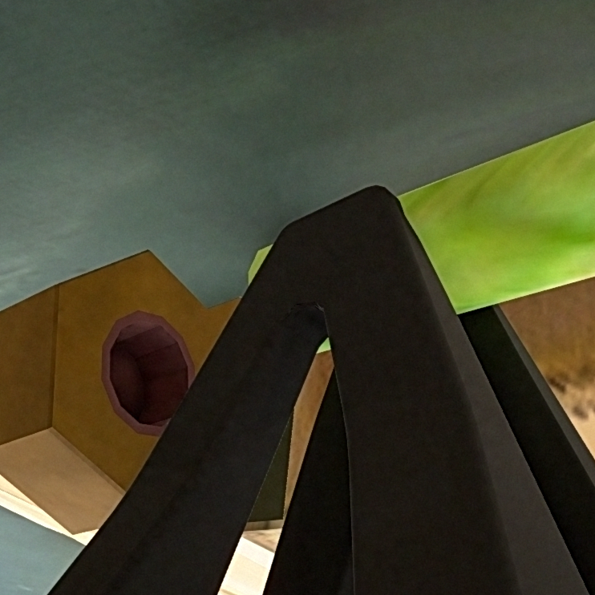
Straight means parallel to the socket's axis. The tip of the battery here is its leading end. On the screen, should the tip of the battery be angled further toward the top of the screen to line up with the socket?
No
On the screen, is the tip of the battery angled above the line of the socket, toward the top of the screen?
Yes
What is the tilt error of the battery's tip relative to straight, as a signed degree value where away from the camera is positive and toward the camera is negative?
+2°
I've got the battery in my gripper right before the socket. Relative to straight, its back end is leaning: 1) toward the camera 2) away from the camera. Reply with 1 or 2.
1
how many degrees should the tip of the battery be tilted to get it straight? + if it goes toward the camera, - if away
+2°
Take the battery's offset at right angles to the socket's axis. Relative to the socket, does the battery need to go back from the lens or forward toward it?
Back from the lens, 6.7 mm.
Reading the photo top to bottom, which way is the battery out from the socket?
Toward the top
